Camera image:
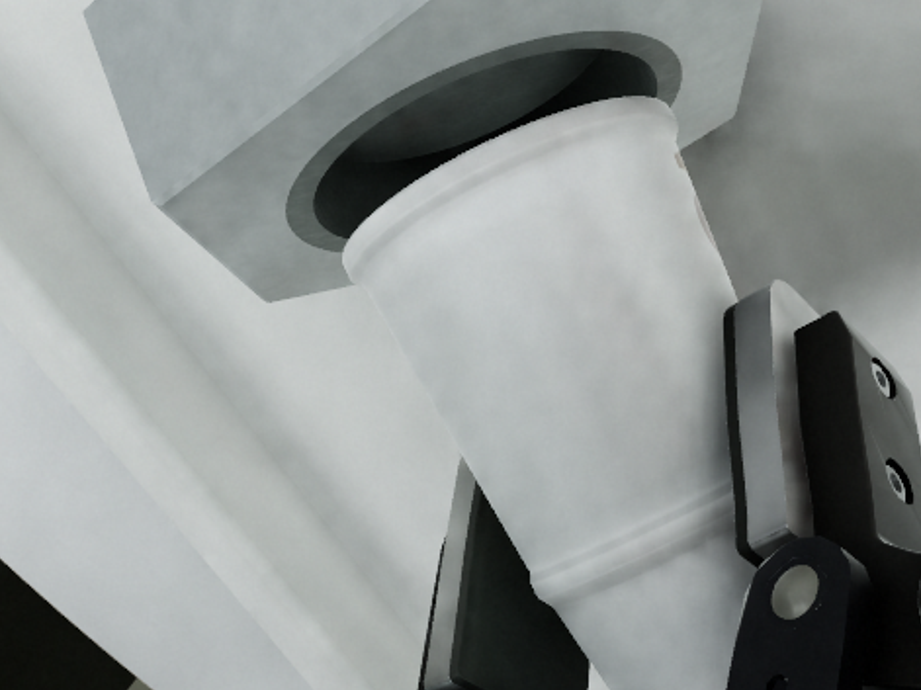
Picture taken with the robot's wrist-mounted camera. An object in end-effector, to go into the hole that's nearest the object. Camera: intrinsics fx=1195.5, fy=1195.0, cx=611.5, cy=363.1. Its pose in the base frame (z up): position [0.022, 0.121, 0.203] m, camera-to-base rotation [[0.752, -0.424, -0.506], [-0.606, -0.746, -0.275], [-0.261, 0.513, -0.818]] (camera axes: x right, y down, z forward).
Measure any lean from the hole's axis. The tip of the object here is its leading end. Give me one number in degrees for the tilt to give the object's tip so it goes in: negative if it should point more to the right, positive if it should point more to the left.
-3°

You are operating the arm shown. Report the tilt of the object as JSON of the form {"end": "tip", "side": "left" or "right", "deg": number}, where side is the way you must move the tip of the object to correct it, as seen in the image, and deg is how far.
{"end": "tip", "side": "right", "deg": 3}

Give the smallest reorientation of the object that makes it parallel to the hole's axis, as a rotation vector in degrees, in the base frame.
[-6, 0, 1]

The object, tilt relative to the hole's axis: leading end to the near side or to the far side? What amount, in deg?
Near side, 6 degrees

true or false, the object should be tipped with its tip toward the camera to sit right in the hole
false

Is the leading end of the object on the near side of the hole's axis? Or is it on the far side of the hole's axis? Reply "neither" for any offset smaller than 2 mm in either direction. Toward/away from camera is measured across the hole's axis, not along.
neither

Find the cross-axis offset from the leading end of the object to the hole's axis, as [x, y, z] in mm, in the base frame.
[0.2, 0.5, 0.9]

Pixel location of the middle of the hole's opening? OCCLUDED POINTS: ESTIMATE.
[490, 155]

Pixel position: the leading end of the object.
[508, 188]

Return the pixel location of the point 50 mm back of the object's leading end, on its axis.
[680, 545]

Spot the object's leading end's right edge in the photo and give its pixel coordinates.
[669, 112]

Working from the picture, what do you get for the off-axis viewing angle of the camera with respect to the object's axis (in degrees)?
75 degrees

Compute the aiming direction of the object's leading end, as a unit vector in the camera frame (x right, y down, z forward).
[-0.43, -0.90, 0.09]

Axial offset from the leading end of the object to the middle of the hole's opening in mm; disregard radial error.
4.8 mm

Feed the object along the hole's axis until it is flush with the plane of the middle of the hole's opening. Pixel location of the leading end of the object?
[494, 156]
